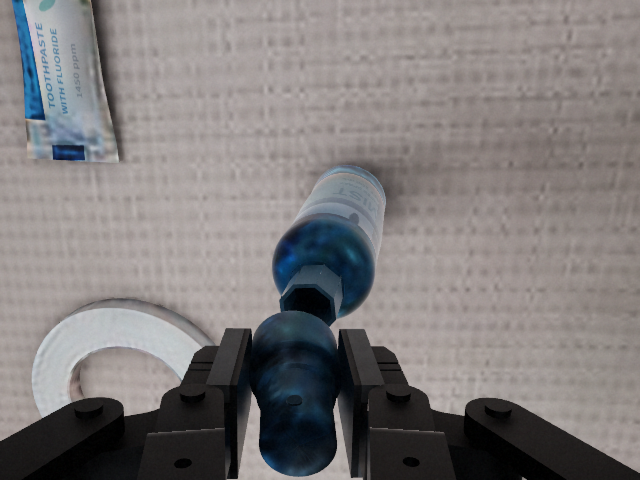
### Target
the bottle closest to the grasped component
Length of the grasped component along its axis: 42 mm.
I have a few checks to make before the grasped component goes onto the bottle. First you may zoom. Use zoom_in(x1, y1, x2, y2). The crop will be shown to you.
zoom_in(190, 230, 420, 460)
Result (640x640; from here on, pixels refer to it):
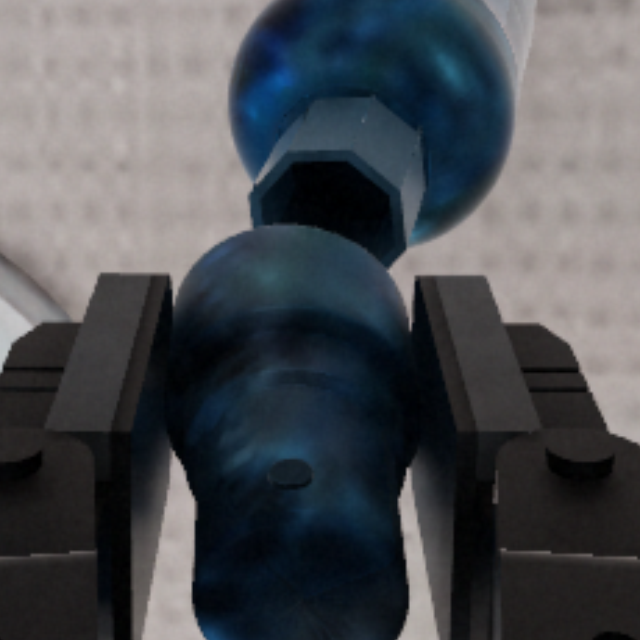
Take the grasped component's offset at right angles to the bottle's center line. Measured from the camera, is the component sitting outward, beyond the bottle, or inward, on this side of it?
Outward
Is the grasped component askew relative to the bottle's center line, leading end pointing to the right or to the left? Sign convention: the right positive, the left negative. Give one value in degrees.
-10.6
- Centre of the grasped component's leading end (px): (291, 324)
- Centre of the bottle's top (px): (327, 223)
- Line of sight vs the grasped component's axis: 31.1 degrees
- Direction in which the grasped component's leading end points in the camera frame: [-0.03, -0.35, 0.94]
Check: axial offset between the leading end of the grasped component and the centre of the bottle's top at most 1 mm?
No
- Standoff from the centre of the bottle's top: 19 mm
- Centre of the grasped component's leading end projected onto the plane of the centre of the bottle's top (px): (323, 242)
